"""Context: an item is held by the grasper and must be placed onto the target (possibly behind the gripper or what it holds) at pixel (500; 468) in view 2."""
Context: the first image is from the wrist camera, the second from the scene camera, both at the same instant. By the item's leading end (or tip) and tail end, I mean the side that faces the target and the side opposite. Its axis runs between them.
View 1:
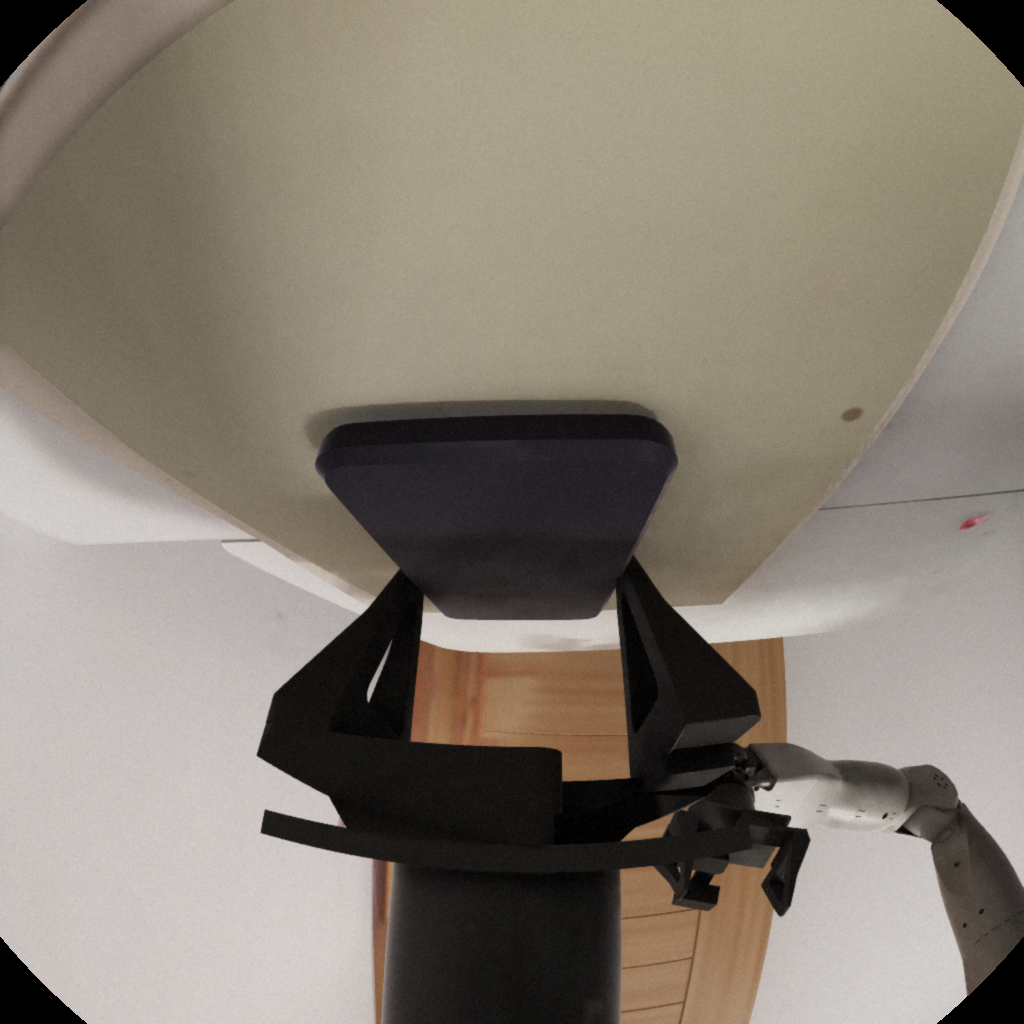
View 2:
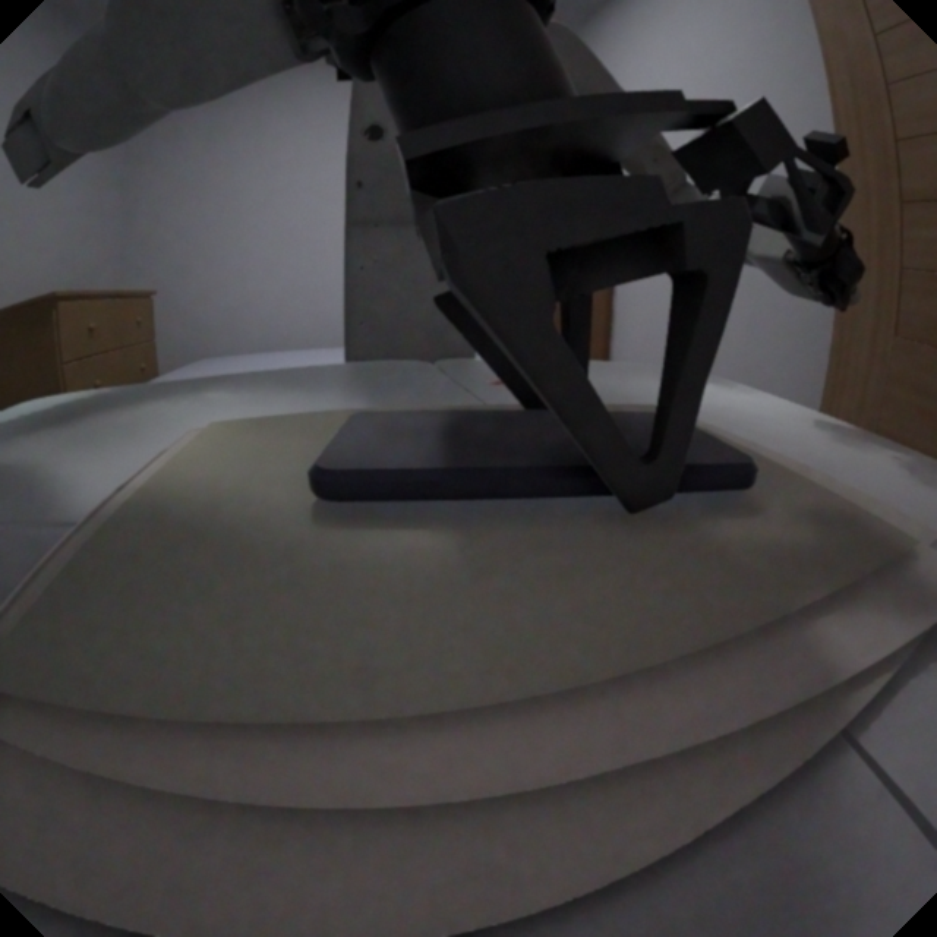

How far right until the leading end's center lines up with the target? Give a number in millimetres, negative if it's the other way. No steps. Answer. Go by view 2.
-12.3
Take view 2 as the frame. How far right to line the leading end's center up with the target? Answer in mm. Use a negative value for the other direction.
-12.3
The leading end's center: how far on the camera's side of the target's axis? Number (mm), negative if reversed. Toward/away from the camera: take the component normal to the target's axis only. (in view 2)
-3.6
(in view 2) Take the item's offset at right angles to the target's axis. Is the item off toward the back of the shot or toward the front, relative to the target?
Toward the back
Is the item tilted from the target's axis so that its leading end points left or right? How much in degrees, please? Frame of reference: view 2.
Right, 1 degree
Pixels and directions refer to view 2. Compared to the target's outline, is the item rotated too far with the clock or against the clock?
with
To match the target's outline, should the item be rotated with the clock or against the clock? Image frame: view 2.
against
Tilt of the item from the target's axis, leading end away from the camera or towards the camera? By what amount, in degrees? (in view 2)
Towards, 1 degree
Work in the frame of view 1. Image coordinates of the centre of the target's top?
(506, 521)
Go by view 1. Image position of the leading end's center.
(511, 547)
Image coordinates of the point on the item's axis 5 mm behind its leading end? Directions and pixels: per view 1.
(511, 563)
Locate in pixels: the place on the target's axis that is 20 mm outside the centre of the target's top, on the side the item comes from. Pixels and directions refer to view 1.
(503, 589)
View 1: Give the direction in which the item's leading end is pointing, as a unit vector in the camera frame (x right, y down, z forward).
[0.02, -0.91, 0.42]
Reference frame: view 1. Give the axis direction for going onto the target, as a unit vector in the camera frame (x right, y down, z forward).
[0.03, -0.91, 0.41]
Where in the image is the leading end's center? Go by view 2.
(538, 458)
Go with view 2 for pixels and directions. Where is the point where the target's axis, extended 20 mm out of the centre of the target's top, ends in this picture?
(503, 409)
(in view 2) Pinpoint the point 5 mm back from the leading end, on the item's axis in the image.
(539, 444)
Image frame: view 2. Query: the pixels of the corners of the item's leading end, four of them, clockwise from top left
(350, 433), (666, 431), (763, 492), (304, 506)
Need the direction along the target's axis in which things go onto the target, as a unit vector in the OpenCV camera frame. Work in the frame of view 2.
[-0.03, 0.93, 0.36]
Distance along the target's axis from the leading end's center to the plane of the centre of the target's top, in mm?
3.3 mm
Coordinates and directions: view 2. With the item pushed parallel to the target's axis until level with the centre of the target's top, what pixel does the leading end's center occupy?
(537, 467)
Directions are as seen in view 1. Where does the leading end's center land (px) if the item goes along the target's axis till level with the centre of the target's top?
(512, 537)
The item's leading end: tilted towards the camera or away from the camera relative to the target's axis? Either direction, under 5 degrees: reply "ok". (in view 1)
ok
